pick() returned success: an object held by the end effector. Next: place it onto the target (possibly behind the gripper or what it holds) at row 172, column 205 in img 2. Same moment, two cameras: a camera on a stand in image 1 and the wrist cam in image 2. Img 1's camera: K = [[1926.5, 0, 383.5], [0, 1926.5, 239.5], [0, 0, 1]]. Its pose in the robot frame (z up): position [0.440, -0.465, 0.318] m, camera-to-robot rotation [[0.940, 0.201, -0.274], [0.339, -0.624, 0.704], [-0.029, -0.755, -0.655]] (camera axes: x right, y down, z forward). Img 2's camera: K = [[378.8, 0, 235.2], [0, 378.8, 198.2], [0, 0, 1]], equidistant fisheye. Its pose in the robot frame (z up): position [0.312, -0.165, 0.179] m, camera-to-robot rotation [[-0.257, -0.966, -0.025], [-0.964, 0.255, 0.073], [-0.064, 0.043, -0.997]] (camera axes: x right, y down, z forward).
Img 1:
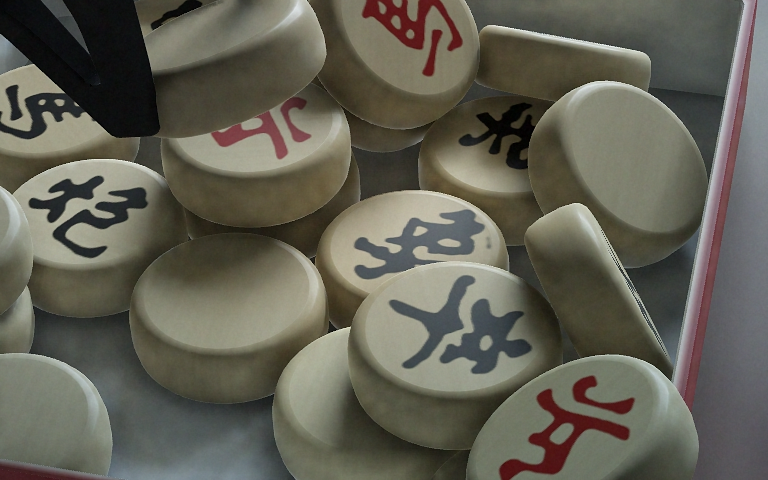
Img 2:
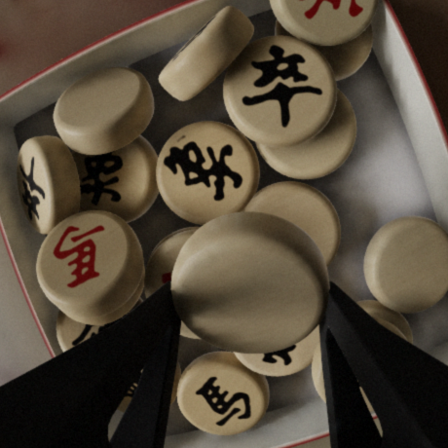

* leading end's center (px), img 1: (234, 94)
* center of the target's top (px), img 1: (411, 245)
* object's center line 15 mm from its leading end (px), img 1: (209, 33)
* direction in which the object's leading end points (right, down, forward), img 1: [0.33, 0.85, 0.40]
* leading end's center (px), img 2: (251, 272)
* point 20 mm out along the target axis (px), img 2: (197, 171)
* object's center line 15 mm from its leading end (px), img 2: (248, 303)
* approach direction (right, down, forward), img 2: [0.06, -0.04, 1.00]
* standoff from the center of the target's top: 44.6 mm
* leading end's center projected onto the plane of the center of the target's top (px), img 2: (254, 247)
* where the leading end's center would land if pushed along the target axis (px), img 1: (249, 245)

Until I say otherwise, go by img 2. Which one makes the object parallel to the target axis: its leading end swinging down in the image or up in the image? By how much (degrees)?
down, 23 degrees

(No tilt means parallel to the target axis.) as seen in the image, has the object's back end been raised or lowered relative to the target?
it's been lowered.

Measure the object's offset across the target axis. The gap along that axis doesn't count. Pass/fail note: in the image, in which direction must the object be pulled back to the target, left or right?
Left

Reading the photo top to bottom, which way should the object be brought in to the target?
Toward the top

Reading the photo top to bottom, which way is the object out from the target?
Toward the bottom

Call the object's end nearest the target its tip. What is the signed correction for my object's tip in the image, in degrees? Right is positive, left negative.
-2°

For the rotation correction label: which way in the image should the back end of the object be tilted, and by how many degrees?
Right, 2°

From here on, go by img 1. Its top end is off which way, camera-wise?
Away from the camera.
